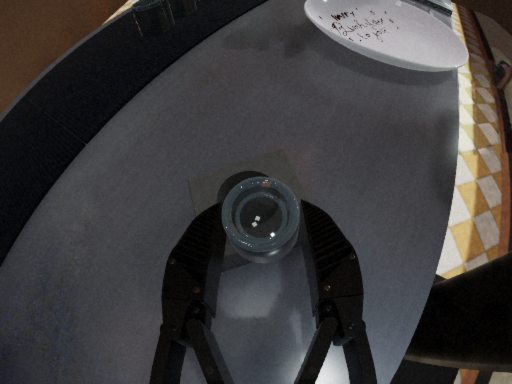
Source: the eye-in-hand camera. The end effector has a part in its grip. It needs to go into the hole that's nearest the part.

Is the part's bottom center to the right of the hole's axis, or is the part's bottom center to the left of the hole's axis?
right

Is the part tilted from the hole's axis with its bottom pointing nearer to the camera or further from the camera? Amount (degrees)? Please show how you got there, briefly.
Bottom at (263, 228)
30 mm back along its center line: (261, 217)
If it were straight, that would be at (260, 210)
The difference has a component of 7.1 px nearer to the camera
At about 1.53 px/mm, that's 7.1 / 1.53 = 4.6 mm
Its top leans asin(4.6 / 30) = 9° that way, so its bottom points further from the camera
So: 9° further

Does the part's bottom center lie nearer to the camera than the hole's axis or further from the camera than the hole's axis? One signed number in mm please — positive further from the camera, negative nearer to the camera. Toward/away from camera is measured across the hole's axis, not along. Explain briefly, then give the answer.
Bottom at (263, 228), hole at (247, 197)
Gap along the axis ≈ 11.7 mm
Pushed straight in, it lands at (264, 233)
Its miss has a component of 38.7 px nearer to the camera
Scale that way ≈ 1.18 px/mm
Offset = 38.7 / 1.18 = 32.8 mm
So: -32.8

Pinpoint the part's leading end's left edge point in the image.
(228, 234)

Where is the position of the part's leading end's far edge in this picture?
(256, 195)

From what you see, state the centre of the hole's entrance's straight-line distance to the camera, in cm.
20.7 cm

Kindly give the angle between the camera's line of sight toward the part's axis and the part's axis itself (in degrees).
12

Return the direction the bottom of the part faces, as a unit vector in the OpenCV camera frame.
[0.06, 0.34, 0.94]
